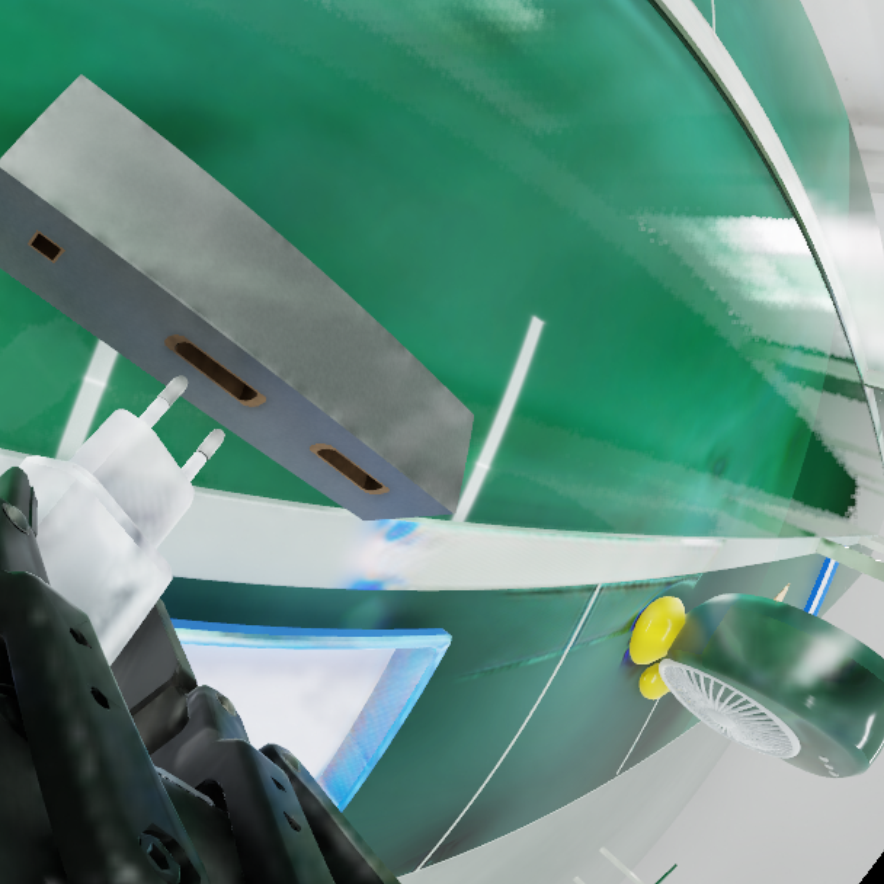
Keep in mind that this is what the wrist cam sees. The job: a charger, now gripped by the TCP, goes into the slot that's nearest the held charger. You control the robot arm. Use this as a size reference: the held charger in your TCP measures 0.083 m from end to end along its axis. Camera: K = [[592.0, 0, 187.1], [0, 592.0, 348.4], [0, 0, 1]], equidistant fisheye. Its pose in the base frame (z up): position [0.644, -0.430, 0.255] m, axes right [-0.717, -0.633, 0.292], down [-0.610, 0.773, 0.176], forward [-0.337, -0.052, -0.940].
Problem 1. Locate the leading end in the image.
(203, 405)
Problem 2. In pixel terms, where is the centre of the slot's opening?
(216, 372)
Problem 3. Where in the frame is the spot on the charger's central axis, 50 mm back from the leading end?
(77, 553)
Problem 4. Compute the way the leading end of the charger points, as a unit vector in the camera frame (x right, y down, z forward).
[0.57, -0.62, 0.53]
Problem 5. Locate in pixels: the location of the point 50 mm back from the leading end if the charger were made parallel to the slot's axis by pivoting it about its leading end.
(121, 584)
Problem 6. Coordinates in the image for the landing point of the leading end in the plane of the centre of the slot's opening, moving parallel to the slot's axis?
(217, 373)
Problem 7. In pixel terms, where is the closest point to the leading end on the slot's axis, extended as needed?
(202, 404)
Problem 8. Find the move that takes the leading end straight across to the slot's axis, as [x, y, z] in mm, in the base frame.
[0.5, 0.0, 0.1]
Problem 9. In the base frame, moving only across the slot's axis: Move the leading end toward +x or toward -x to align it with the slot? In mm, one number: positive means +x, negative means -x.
+0.5
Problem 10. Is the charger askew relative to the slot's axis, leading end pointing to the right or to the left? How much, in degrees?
Right, 14°
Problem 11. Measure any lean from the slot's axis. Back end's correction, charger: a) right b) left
a
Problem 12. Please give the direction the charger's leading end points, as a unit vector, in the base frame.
[-0.21, -0.87, -0.44]
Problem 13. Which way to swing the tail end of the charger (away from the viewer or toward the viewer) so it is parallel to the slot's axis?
Away
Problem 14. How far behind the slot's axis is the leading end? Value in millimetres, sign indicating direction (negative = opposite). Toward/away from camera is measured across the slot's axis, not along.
+0.3
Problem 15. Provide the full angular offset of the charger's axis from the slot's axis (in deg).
15°
